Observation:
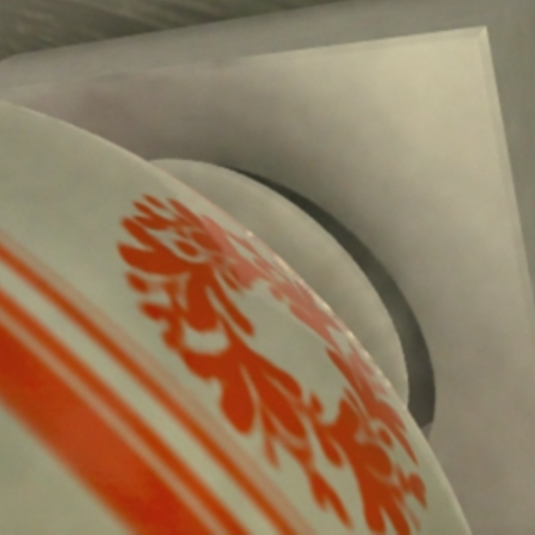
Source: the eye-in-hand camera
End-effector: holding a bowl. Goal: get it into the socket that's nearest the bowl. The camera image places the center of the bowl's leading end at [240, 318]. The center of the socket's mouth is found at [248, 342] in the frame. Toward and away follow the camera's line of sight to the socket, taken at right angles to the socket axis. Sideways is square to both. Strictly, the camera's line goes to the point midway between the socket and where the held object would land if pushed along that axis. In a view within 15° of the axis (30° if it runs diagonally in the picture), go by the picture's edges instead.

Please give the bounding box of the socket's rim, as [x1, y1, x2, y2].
[95, 164, 435, 497]
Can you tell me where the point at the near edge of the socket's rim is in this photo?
[354, 233]
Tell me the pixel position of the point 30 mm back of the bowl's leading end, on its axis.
[87, 479]
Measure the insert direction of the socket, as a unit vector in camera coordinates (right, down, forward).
[0.54, -0.46, 0.70]
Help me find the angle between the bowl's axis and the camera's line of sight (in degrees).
54 degrees
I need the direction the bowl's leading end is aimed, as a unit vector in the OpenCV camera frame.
[0.58, -0.53, 0.62]
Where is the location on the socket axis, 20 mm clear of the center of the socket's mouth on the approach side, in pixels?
[163, 433]
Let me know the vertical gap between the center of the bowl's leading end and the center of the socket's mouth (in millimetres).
3.2 mm
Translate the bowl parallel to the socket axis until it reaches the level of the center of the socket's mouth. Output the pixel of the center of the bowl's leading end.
[253, 305]
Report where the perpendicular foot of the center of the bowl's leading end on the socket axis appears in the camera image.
[235, 355]
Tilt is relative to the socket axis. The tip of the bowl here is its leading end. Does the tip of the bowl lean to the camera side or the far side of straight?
It leans to the camera side, by 6°.
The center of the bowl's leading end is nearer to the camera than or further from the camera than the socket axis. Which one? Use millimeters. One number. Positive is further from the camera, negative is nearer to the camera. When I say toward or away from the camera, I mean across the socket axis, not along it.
-6.0
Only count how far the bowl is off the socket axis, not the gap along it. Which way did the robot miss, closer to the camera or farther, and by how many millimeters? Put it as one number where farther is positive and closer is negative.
-6.0 mm
